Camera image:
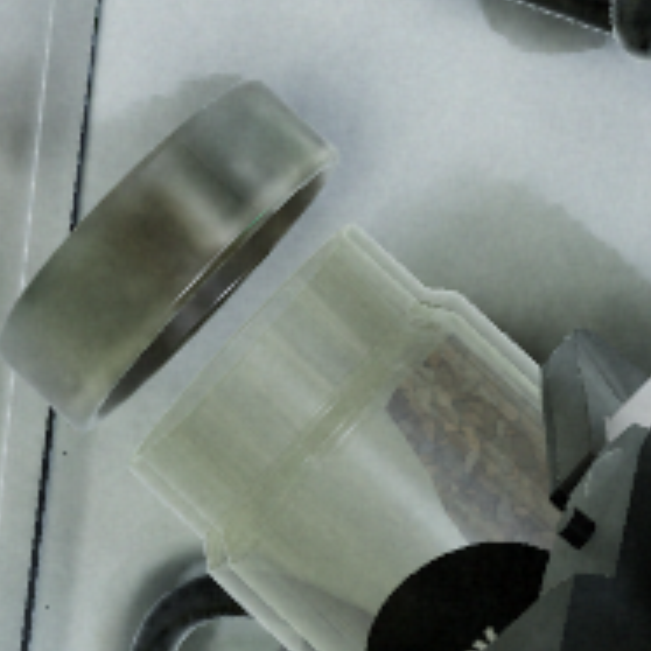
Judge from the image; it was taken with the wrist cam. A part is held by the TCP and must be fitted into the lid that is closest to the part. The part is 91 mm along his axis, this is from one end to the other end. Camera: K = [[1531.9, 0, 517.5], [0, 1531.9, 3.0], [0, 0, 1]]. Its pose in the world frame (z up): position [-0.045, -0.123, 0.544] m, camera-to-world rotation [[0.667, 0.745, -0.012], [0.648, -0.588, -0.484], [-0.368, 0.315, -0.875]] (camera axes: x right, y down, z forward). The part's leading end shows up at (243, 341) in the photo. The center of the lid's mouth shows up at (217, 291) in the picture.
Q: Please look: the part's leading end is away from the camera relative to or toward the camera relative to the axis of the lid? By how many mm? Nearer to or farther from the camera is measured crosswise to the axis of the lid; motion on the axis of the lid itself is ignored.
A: Can't tell exactly from this view: somewhere between 2.0 mm toward and 19.0 mm away. I'd look again from closer, or from another side.

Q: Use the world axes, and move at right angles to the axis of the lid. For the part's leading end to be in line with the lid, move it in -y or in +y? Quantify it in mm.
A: +y, 2.7 mm

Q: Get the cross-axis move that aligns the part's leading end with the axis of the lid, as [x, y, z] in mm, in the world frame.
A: [-0.3, 2.7, -0.4]

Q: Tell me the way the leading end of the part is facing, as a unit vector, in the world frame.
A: [-0.99, -0.14, -0.01]

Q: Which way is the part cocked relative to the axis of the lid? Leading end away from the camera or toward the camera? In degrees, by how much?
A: Away, 1°
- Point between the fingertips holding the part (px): (491, 524)
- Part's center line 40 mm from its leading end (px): (494, 573)
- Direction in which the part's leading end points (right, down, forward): [-0.75, -0.66, 0.09]
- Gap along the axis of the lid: 6.2 mm
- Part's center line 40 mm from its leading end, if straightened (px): (493, 572)
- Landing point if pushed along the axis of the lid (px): (205, 306)
